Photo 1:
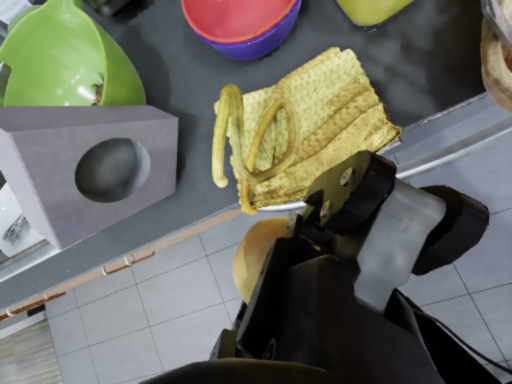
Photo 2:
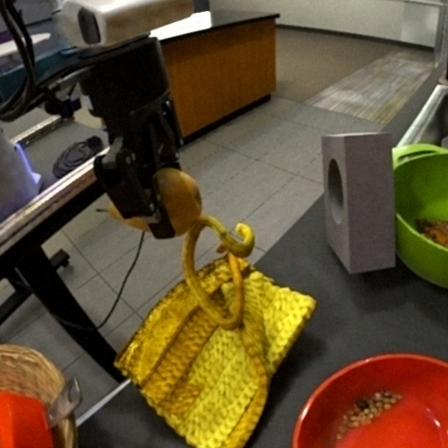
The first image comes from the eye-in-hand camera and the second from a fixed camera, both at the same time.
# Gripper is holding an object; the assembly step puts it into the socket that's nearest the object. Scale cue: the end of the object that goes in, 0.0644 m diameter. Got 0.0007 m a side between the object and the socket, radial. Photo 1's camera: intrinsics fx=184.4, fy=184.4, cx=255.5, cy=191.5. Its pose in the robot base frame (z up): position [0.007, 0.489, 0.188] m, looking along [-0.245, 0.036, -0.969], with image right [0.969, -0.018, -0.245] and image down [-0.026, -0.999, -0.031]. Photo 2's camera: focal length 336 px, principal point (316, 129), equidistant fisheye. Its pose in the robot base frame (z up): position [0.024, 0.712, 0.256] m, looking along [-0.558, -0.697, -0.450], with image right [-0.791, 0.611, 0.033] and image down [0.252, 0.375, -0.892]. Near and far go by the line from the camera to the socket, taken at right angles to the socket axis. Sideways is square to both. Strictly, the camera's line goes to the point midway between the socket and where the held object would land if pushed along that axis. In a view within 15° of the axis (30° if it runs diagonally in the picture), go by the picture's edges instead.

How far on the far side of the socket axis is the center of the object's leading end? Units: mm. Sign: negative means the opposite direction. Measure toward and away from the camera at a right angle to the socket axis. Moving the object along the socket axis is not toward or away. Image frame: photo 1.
-3
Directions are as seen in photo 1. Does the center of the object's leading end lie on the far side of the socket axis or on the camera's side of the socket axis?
Camera's side
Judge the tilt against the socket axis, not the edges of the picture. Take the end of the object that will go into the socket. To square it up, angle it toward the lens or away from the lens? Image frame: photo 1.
Away from the lens
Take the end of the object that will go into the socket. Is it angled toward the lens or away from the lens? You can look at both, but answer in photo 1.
Toward the lens
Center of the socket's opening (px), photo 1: (118, 171)
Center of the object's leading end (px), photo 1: (240, 243)
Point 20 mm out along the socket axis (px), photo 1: (134, 180)
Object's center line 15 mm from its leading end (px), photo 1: (258, 253)
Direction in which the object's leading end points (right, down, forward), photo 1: [-0.89, -0.45, 0.09]
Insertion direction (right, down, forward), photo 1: [-0.87, -0.43, 0.23]
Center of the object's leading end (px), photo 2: (198, 198)
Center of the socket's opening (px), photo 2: (335, 191)
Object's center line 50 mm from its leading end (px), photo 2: (152, 204)
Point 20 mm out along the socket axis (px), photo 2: (315, 192)
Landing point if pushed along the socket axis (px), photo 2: (335, 189)
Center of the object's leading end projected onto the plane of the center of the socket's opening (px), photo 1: (116, 170)
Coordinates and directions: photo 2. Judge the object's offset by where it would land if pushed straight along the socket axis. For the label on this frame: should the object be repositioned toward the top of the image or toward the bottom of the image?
Bottom
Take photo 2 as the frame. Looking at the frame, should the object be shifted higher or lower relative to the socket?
Lower
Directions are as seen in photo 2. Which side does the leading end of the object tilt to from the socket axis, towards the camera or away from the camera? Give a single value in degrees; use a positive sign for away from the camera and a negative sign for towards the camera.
-6
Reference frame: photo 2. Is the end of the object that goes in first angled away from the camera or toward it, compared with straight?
toward
